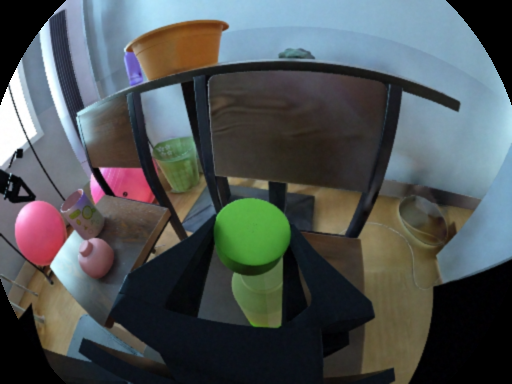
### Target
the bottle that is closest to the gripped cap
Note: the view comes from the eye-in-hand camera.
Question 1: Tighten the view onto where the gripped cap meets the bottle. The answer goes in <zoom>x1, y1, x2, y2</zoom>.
<zoom>190, 190, 320, 320</zoom>
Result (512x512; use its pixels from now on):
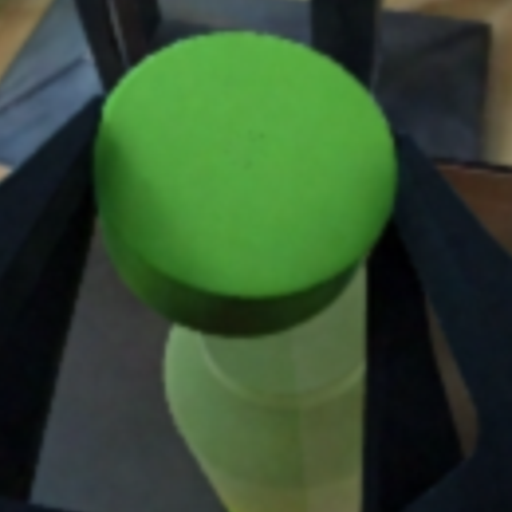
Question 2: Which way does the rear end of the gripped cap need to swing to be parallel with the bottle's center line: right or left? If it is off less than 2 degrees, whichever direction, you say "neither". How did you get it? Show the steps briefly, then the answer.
Bottom at (235, 210)
20 mm back along its center line: (246, 155)
If it were straight, that would be at (223, 142)
The difference has a component of 21.6 px right
At about 6.38 px/mm, that's 21.6 / 6.38 = 3.4 mm
Its rear end leans asin(3.4 / 20) = 10° that way, so its bottom points left
=> left
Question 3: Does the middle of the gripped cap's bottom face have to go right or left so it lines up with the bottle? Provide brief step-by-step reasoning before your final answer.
Bottom at (235, 210), bottle at (287, 308)
Gap along the axis ≈ 40.2 mm
Pushed straight on, it lands at (253, 305)
Its miss has a component of 33.7 px left
Scale that way ≈ 4.51 px/mm
Offset = 33.7 / 4.51 = 7.5 mm
=> right
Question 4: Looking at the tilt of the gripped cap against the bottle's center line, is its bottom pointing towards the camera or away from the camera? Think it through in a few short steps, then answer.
Bottom at (235, 210)
20 mm back along its center line: (246, 155)
If it were straight, that would be at (223, 142)
The difference has a component of 14.2 px towards the camera
At about 5.02 px/mm, that's 14.2 / 5.02 = 2.8 mm
Its rear end leans asin(2.8 / 20) = 8° that way, so its bottom points away from the camera
=> away
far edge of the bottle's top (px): (275, 231)
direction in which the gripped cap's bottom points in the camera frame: [-0.11, 0.66, 0.75]
